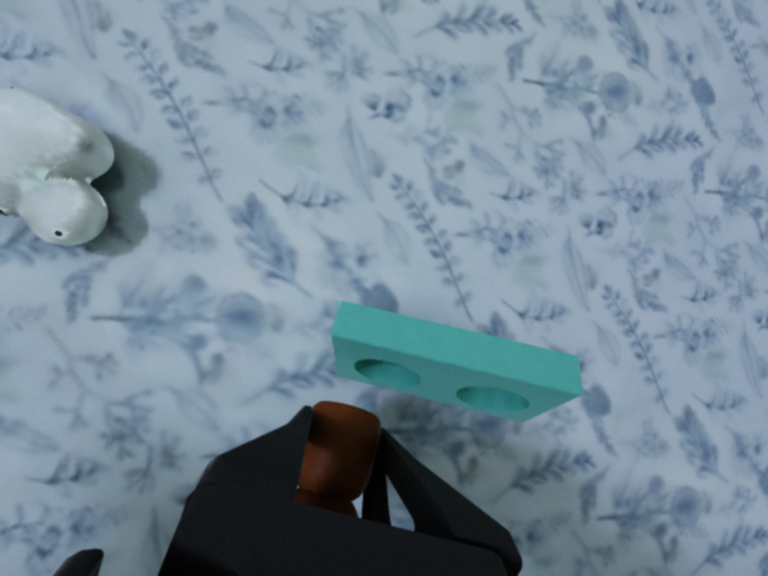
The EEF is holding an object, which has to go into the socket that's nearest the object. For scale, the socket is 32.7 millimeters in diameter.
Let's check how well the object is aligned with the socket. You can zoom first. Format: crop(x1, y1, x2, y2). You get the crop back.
crop(240, 310, 500, 570)
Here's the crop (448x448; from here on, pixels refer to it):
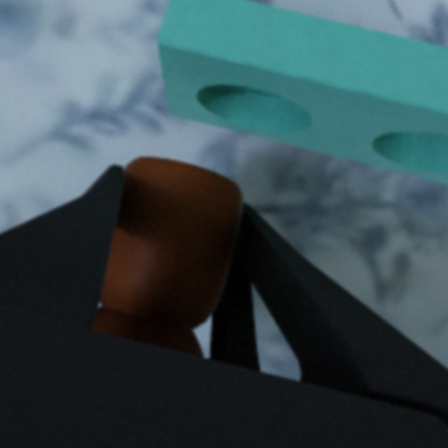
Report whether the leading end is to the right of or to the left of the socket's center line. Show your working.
Leading end at [186, 175], socket at [253, 110]
Gap along the axis ≈ 21.2 mm
Pushed straight in, it lands at [208, 97]
Its miss has a component of 47.4 px to the left
Scale that way ≈ 3.63 px/mm
Offset = 47.4 / 3.63 = 13.1 mm
Final answer: Left
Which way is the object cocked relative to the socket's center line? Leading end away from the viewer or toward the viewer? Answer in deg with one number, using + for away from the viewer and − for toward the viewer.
0
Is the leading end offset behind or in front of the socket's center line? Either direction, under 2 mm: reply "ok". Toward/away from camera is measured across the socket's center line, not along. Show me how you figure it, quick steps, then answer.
Leading end at [186, 175], socket at [253, 110]
Gap along the axis ≈ 21.2 mm
Pushed straight in, it lands at [208, 97]
Its miss has a component of 0.6 px toward the viewer
Scale that way ≈ 1.18 px/mm
Offset = 0.6 / 1.18 = 0.5 mm
Final answer: ok
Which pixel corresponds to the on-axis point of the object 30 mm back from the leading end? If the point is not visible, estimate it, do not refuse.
[149, 308]
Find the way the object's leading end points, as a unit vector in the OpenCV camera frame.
[0.22, -0.82, 0.53]
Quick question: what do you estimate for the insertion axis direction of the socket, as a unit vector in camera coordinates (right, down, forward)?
[0.22, -0.82, 0.53]
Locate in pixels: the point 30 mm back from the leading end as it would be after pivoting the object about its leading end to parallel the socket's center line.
[149, 308]
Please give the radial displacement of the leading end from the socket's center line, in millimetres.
13.1 mm
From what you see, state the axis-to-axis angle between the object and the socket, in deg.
0°
